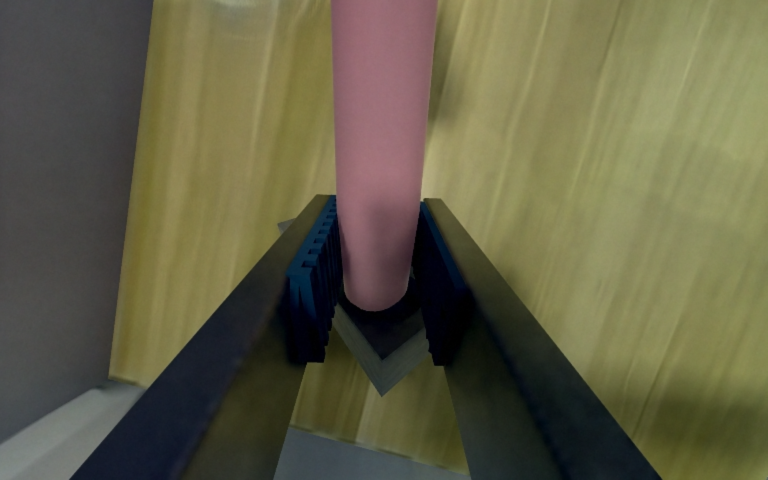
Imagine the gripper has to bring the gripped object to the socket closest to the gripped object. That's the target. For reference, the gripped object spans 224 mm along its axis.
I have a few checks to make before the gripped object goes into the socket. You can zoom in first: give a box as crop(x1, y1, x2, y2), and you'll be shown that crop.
crop(230, 20, 580, 370)
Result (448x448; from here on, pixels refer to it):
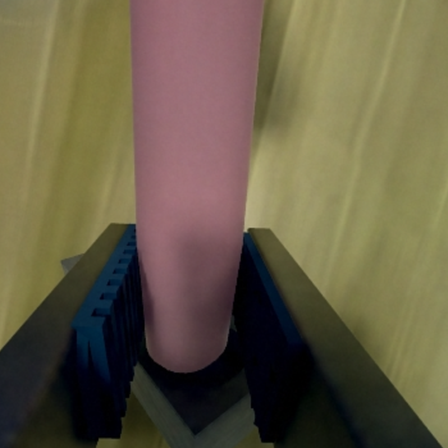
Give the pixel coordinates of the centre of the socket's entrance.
(206, 350)
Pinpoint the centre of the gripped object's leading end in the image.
(187, 347)
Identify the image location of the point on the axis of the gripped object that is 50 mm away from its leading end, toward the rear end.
(189, 172)
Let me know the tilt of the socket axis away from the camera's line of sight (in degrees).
41°
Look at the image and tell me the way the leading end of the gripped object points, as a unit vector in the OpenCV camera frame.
[-0.03, 0.81, 0.58]
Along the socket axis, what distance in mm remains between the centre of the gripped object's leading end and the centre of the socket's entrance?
3.5 mm
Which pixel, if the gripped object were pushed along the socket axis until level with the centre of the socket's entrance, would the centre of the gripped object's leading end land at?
(187, 355)
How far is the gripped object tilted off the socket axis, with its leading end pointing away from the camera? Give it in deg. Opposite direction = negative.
0
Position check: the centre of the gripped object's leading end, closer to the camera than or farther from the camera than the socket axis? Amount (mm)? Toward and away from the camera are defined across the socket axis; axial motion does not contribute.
Closer, 1.8 mm
